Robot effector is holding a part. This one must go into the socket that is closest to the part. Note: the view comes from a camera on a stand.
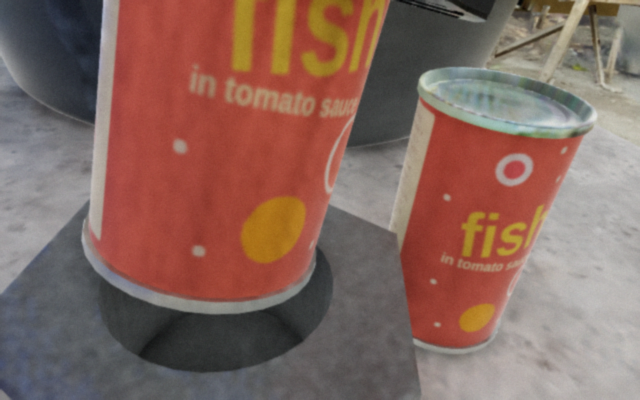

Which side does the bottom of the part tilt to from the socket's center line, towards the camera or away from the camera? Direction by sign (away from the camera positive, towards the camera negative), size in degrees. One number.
-6.5
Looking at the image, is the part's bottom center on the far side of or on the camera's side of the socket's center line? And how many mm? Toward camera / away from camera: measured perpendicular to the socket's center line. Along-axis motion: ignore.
3.3 mm to the far side
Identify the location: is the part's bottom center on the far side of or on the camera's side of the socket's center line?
far side
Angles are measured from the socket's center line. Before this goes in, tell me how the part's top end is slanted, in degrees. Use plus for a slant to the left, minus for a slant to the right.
-11.0°
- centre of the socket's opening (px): [222, 275]
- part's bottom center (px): [206, 241]
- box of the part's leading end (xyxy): [82, 191, 313, 315]
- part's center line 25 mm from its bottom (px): [226, 139]
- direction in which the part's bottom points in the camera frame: [-0.26, 0.88, 0.39]
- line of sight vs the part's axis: 58.9 degrees
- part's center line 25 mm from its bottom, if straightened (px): [202, 142]
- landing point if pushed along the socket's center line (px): [208, 266]
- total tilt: 12.8 degrees
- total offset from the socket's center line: 4.6 mm
